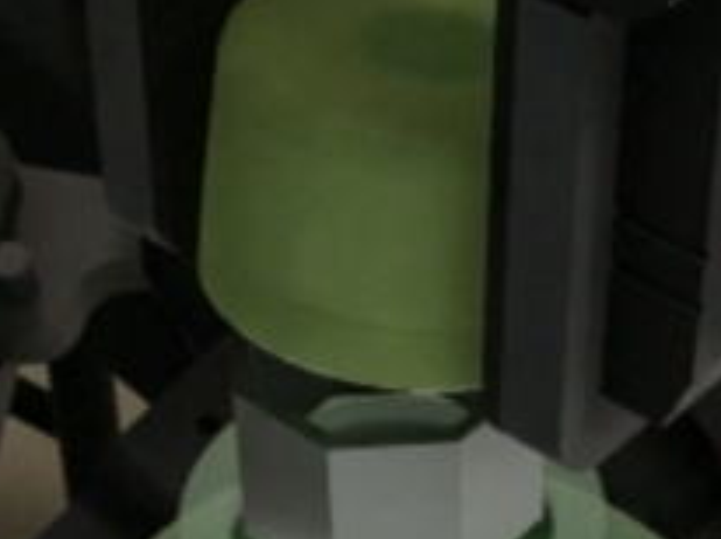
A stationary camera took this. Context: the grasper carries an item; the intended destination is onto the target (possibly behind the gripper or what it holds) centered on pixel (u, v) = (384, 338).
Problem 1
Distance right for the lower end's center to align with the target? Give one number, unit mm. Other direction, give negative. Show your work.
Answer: Lower end at (405, 272), target at (384, 338)
Gap along the axis ≈ 7.4 mm
Pushed straight on, it lands at (408, 351)
Its miss has a component of 23.4 px right
Scale that way ≈ 13.89 px/mm
Offset = 23.4 / 13.89 = 1.7 mm
Answer: -1.7
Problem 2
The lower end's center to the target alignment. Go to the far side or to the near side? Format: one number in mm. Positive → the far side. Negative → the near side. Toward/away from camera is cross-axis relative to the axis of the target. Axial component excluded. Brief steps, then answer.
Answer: Lower end at (405, 272), target at (384, 338)
Gap along the axis ≈ 7.4 mm
Pushed straight on, it lands at (408, 351)
Its miss has a component of 13.4 px to the near side
Scale that way ≈ 9.39 px/mm
Offset = 13.4 / 9.39 = 1.4 mm
Answer: 1.4
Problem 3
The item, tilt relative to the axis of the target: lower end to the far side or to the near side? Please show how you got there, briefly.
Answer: If it were straight, the item would be seen about 49° from end-on
It's seen about 58° from end-on
Its rear end leans 58 - 49 = 9° to the far side, so its lower end points to the near side
Answer: near side
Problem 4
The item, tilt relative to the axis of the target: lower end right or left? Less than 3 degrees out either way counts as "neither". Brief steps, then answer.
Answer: Lower end at (405, 272)
10 mm back along its center line: (420, 148)
If it were straight, that would be at (402, 161)
The difference has a component of 18.8 px right
At about 14.74 px/mm, that's 18.8 / 14.74 = 1.3 mm
Its rear end leans asin(1.3 / 10) = 7° that way, so its lower end points left
Answer: left
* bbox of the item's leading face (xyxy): [198, 166, 612, 390]
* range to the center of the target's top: 21.8 cm
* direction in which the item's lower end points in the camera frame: [-0.09, 0.80, 0.60]
